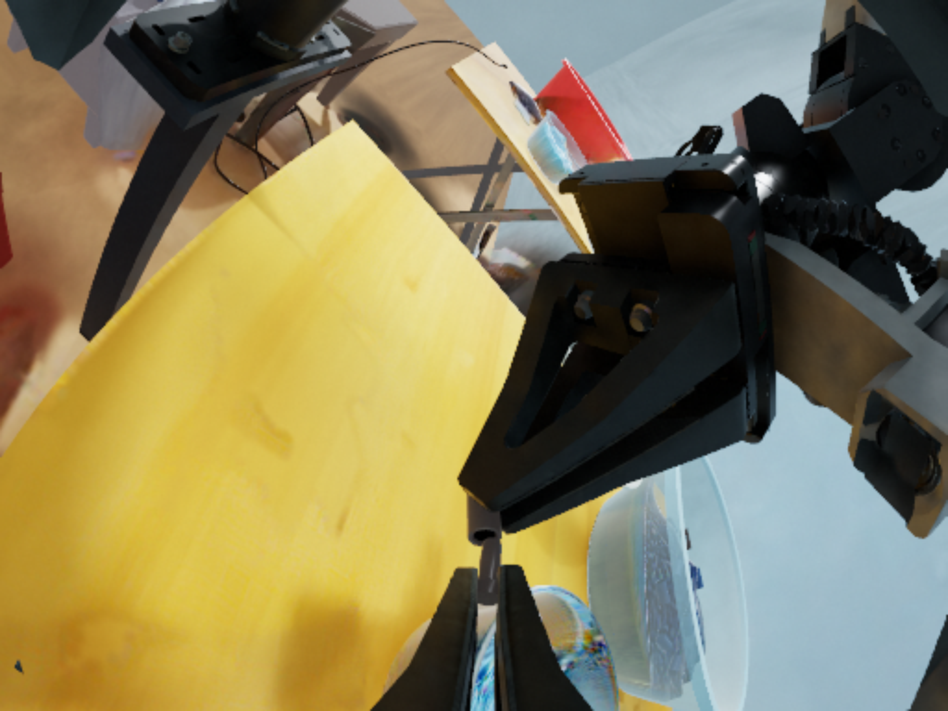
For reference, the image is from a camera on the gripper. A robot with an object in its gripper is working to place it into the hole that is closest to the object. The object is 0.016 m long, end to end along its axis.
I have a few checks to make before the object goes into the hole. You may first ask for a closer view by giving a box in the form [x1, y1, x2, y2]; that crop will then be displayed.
[400, 480, 590, 670]
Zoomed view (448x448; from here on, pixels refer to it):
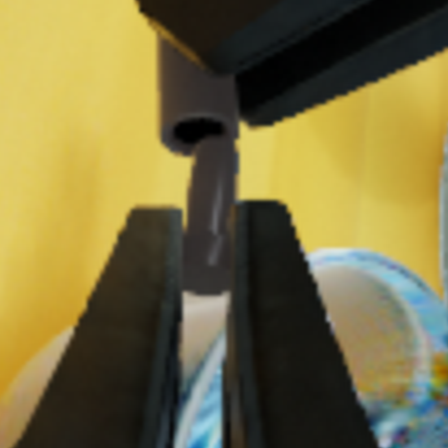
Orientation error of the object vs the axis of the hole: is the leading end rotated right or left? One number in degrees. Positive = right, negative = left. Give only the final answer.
6
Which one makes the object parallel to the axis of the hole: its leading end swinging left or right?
Left
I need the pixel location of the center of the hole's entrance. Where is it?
(199, 135)
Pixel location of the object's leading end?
(216, 149)
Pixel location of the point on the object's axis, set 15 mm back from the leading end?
(205, 271)
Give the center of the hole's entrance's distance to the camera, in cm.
11.5 cm
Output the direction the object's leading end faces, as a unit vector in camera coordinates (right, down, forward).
[0.10, -0.49, 0.87]
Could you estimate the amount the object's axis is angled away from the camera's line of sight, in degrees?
53°
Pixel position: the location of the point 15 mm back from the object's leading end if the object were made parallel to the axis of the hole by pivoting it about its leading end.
(221, 273)
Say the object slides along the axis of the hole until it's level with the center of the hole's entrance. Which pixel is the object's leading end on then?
(216, 134)
